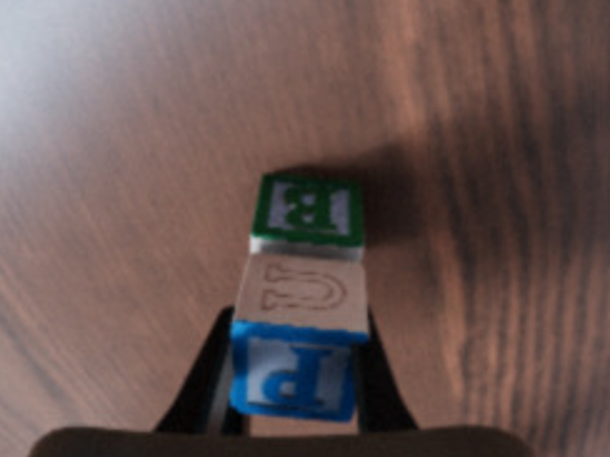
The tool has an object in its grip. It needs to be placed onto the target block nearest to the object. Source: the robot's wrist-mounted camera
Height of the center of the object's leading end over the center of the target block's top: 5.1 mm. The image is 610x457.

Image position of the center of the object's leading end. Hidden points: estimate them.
(301, 302)
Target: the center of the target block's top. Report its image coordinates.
(302, 281)
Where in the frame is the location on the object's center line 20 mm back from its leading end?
(297, 349)
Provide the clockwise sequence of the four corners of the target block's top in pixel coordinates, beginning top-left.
(250, 234), (364, 245), (349, 321), (248, 311)
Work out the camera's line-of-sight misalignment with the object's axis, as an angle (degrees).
37°
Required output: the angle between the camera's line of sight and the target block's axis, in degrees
45°
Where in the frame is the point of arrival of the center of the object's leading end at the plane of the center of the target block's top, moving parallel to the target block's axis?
(302, 288)
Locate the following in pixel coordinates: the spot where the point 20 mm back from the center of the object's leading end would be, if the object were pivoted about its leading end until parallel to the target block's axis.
(297, 358)
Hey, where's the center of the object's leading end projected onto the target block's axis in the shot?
(301, 294)
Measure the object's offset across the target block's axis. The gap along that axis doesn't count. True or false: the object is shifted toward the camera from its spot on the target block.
False
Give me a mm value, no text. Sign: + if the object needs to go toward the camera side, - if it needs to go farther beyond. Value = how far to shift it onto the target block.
3
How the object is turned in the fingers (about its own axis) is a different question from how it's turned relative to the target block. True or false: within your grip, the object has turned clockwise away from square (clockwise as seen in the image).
True
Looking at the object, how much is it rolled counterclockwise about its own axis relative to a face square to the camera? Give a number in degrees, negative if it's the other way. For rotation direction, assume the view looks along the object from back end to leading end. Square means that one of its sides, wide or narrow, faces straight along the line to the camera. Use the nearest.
-1
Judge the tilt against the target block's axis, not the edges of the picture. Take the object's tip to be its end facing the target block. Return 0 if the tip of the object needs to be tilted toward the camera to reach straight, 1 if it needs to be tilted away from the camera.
0
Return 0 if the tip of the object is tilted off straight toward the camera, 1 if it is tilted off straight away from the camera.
1
